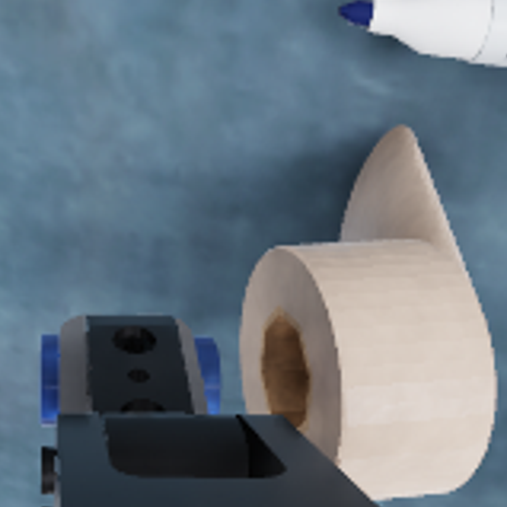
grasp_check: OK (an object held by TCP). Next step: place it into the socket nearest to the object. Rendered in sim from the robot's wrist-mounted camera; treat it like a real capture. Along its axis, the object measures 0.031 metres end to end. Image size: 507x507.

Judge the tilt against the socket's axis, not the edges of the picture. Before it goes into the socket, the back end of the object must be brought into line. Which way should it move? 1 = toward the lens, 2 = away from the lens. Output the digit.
1
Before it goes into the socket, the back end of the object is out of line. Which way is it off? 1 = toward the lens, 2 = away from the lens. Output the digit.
2
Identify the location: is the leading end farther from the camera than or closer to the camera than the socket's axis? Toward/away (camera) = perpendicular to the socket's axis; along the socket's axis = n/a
farther
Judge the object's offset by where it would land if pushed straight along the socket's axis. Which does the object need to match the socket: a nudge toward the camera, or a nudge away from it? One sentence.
It needs a nudge toward the camera.
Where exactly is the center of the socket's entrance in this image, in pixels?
[283, 374]
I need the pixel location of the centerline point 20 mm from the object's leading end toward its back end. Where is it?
[102, 379]
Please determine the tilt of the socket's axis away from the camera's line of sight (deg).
68
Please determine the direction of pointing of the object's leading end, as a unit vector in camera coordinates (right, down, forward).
[1.00, 0.00, 0.05]
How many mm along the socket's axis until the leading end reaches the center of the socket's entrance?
12.0 mm
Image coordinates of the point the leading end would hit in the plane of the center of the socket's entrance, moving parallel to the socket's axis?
[275, 374]
